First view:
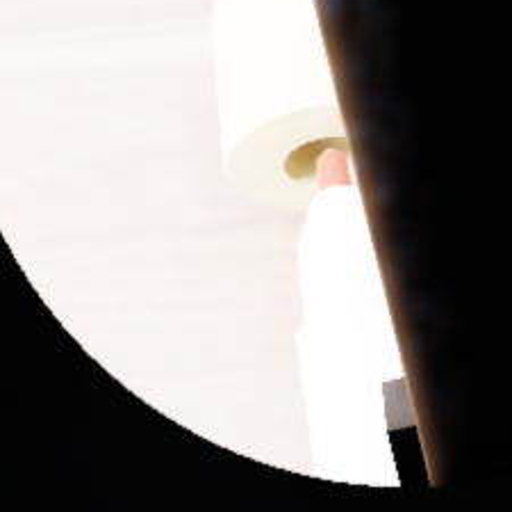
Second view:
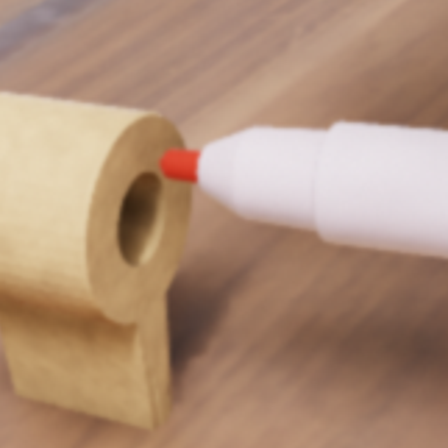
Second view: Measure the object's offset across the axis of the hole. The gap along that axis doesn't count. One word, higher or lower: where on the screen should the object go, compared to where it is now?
lower
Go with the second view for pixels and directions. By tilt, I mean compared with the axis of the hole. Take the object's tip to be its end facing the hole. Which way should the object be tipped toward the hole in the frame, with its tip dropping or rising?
rising
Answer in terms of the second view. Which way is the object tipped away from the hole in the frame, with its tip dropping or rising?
dropping
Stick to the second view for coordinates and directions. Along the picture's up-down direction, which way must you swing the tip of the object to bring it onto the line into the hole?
Upward
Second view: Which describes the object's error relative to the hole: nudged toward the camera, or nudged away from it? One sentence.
It's nudged toward the camera.
